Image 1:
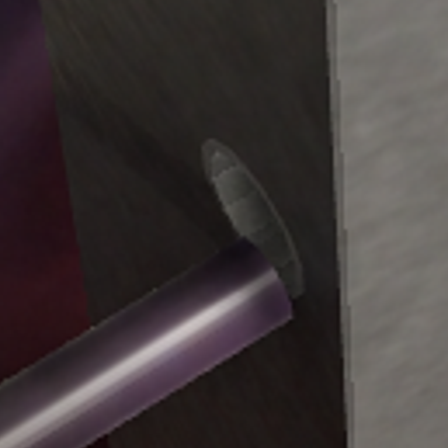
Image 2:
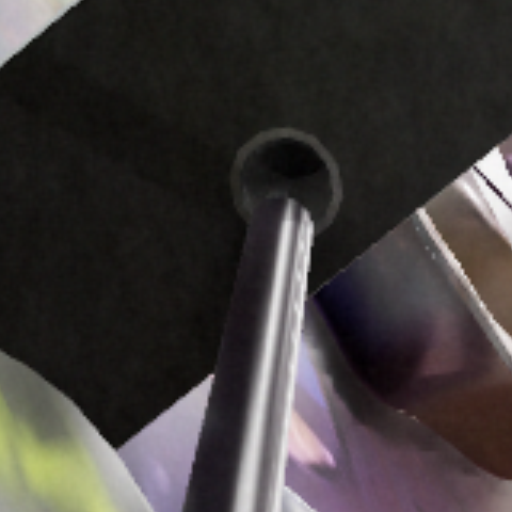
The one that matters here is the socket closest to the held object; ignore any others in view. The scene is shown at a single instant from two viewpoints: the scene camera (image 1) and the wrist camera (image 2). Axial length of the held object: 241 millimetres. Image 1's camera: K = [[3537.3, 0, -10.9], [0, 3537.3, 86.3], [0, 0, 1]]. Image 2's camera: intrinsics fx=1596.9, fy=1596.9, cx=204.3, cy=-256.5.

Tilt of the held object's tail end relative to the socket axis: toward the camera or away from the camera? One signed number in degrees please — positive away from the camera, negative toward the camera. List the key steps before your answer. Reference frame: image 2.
Leading end at (280, 226)
50 mm back along its center line: (256, 418)
If it were straight, that would be at (255, 393)
The difference has a component of 24.9 px away from the camera
At about 10.44 px/mm, that's 24.9 / 10.44 = 2.4 mm
Its tail end leans asin(2.4 / 50) = 3° that way, so its leading end points toward the camera
Answer: 3
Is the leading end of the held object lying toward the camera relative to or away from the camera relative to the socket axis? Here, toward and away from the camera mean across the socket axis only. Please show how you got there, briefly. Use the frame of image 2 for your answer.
Image 2: leading end at (280, 226), socket at (285, 185)
Image 1: leading end at (265, 277), socket at (252, 218)
Let g be the gap along the axis, d the offset away from image 2's camera, and s the offset to the right in image 2
s ≈ 0.1 mm
In image 2 it looks 5.0 mm out along the axis: 0.28 g + 0.96 d = 5.0
In image 1 it looks 1.5 mm out along the axis: 0.96 g + 0.09 d - 0.27 s = 1.5
Solving: g = 1.1 mm, d = 4.9 mm
Answer: away
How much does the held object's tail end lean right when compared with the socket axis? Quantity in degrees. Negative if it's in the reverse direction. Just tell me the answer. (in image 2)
1
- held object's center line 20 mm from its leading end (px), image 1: (64, 409)
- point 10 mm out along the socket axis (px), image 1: (149, 278)
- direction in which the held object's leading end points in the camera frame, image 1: [0.82, -0.52, 0.23]
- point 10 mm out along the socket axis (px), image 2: (282, 210)
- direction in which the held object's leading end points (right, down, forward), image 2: [0.09, -0.06, 0.99]
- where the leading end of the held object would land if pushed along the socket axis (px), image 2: (281, 223)
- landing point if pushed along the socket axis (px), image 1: (277, 270)
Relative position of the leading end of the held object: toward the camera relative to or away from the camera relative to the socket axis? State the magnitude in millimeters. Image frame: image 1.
away, 1.4 mm
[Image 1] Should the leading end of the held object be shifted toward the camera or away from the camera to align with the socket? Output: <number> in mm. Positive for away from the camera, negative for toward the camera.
-1.4
